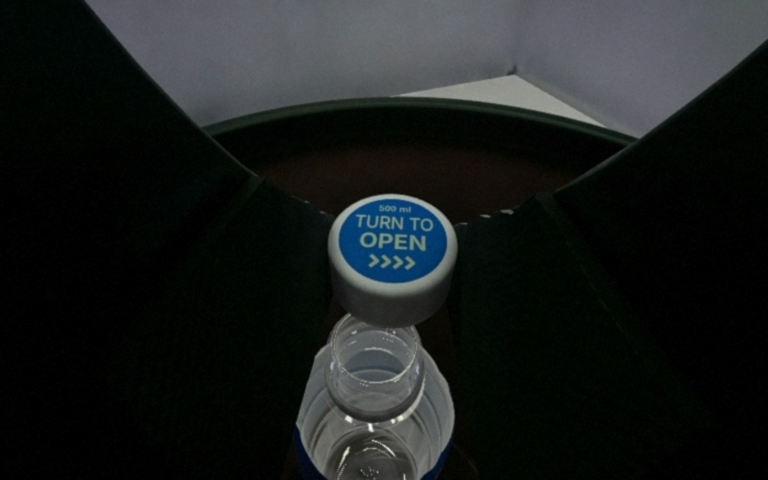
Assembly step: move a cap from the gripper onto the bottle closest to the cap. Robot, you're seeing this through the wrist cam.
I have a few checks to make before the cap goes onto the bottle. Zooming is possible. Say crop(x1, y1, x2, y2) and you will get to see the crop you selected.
crop(270, 160, 520, 410)
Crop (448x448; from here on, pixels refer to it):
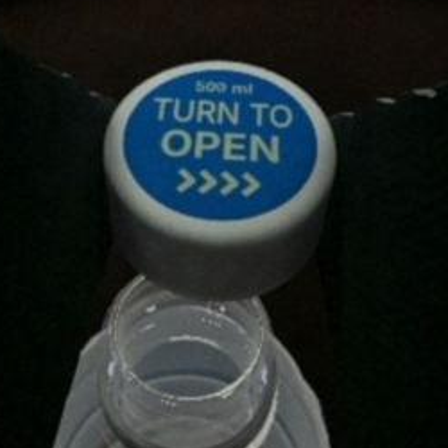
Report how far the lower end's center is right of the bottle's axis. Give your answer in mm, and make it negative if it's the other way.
3
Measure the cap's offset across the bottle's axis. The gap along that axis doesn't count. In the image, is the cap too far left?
No
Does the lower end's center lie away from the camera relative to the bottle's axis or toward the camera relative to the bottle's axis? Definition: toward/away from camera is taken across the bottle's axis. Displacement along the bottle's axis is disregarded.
away
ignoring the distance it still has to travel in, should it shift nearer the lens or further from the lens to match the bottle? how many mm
nearer the lens, 10 mm
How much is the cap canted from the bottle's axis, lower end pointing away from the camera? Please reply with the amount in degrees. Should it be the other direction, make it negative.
5
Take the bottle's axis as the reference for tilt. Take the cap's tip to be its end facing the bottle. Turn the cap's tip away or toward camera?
toward
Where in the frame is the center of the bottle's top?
(188, 325)
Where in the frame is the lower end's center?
(216, 203)
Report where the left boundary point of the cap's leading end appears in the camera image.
(110, 197)
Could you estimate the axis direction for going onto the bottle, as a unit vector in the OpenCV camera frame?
[-0.03, 0.70, 0.72]
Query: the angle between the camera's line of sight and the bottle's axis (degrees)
28 degrees
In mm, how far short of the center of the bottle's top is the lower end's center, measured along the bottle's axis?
17 mm
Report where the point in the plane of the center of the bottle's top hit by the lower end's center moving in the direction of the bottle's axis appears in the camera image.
(211, 269)
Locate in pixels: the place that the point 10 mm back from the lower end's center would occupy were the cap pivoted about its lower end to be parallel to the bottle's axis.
(220, 156)
